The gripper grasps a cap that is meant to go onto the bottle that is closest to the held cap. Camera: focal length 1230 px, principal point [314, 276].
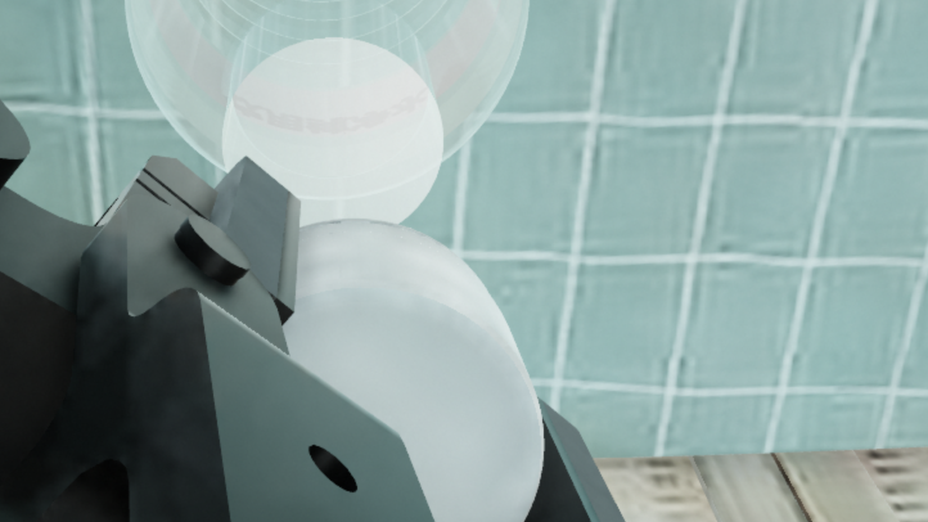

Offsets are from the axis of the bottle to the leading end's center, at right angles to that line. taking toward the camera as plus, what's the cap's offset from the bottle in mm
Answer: -11.1 mm
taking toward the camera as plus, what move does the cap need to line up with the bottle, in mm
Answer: +11.1 mm
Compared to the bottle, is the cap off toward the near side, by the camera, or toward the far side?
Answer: Toward the far side, 11.1 mm.
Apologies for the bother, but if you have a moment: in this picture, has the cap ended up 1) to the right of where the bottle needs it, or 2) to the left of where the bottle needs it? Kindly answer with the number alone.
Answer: 1
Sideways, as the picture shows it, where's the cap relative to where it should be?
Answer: Too far right
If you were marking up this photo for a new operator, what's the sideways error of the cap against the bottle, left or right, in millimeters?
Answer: Right, 0.9 mm
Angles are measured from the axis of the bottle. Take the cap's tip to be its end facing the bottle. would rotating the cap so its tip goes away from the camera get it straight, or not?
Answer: no
